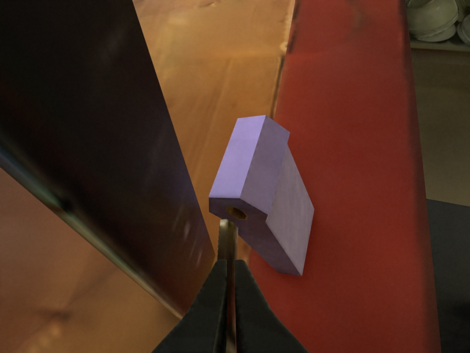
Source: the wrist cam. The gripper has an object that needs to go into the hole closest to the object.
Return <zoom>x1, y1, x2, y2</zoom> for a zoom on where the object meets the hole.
<zoom>170, 200, 280, 310</zoom>
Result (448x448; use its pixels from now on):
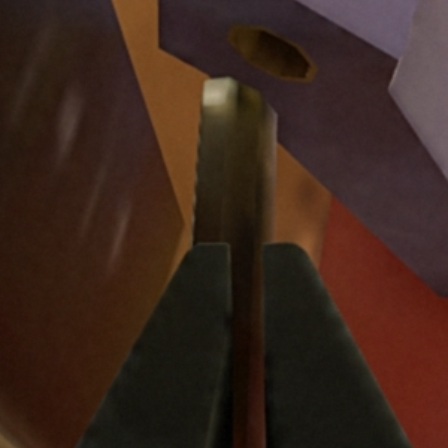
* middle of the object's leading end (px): (239, 101)
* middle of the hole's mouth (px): (272, 53)
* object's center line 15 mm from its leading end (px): (232, 234)
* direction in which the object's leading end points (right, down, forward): [0.03, -0.69, 0.73]
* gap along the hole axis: 6 mm
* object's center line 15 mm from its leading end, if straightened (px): (192, 247)
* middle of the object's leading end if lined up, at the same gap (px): (255, 107)
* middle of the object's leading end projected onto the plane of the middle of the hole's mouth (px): (256, 48)

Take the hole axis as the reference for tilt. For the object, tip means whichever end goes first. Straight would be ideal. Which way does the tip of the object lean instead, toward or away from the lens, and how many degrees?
Away from the lens, 18°

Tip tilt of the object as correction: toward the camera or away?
As correction, the tip should be tilted 18° toward the camera.
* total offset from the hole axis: 2 mm
